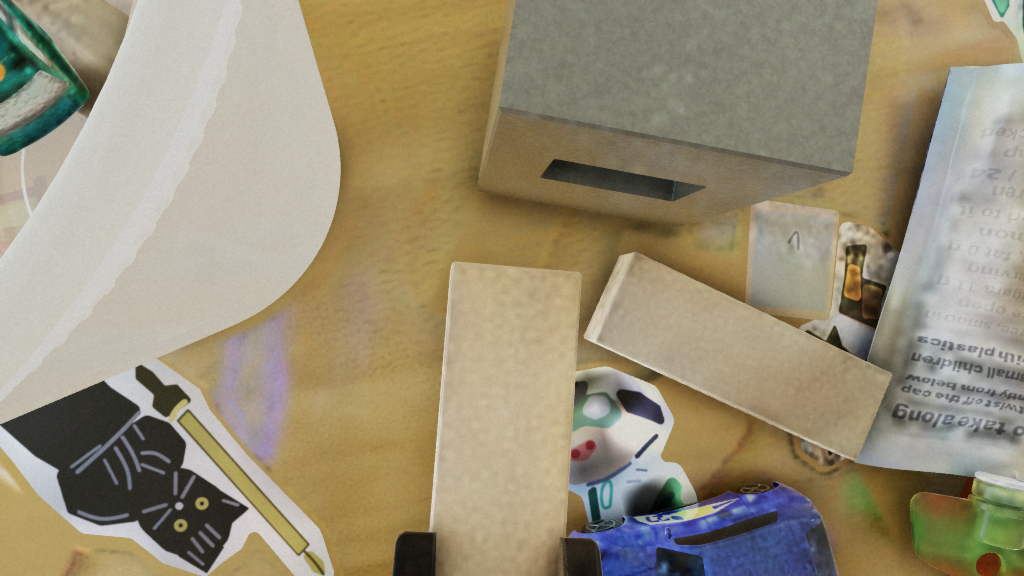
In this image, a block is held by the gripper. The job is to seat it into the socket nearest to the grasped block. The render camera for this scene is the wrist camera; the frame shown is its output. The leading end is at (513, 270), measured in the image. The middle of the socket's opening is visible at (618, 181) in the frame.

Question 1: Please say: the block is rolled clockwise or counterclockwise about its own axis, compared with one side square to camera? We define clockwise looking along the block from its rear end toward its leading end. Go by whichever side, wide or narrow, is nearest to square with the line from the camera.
clockwise
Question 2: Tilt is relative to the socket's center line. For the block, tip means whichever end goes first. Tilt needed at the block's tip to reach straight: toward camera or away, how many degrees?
Toward, 3.4°
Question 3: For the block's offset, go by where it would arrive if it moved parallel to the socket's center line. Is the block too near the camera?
Yes
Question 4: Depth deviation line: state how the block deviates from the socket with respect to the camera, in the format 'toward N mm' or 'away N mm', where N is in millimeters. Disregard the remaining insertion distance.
toward 6 mm
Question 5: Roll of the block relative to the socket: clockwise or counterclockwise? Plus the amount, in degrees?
clockwise, 0.5°
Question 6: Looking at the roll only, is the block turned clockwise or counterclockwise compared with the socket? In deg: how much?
clockwise, 0.5°
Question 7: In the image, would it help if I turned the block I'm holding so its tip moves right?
Yes
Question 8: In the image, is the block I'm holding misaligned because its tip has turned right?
No
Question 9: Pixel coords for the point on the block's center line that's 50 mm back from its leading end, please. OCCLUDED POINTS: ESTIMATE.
(495, 529)
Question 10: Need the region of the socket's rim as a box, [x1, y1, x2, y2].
[539, 158, 707, 201]
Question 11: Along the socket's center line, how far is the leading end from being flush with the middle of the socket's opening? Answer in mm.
22 mm
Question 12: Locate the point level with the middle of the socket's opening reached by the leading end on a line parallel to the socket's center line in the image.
(530, 162)
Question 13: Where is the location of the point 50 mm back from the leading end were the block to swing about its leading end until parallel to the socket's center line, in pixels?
(472, 522)
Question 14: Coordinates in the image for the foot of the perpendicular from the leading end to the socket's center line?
(601, 286)
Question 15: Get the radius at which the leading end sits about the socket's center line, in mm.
19 mm
